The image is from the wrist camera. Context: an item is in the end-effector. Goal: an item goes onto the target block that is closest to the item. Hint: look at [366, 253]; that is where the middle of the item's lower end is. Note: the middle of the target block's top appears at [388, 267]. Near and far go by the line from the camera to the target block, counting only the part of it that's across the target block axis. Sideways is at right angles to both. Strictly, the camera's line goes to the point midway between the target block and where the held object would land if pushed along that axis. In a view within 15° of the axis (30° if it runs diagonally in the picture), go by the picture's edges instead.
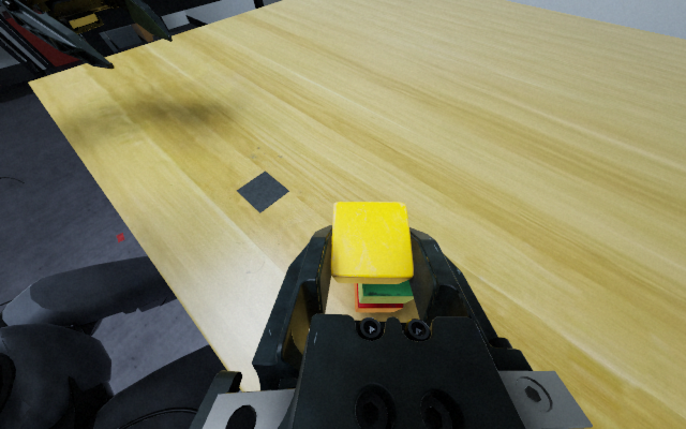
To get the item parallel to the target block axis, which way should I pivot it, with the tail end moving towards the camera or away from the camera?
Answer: away
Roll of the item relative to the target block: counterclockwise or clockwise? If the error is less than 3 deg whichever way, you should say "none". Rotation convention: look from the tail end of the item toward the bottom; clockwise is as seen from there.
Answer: none
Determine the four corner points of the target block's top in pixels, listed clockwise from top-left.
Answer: [360, 242], [411, 242], [421, 296], [363, 296]
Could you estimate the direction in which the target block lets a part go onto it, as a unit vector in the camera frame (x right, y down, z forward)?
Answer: [-0.01, 0.51, 0.86]
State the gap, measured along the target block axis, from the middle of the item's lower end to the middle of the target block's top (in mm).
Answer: 16.2
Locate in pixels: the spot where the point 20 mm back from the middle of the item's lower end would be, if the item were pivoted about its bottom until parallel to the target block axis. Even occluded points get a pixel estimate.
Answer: [369, 241]
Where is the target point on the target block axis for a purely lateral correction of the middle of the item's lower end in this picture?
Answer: [393, 260]
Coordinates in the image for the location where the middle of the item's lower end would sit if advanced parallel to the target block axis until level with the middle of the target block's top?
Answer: [364, 260]
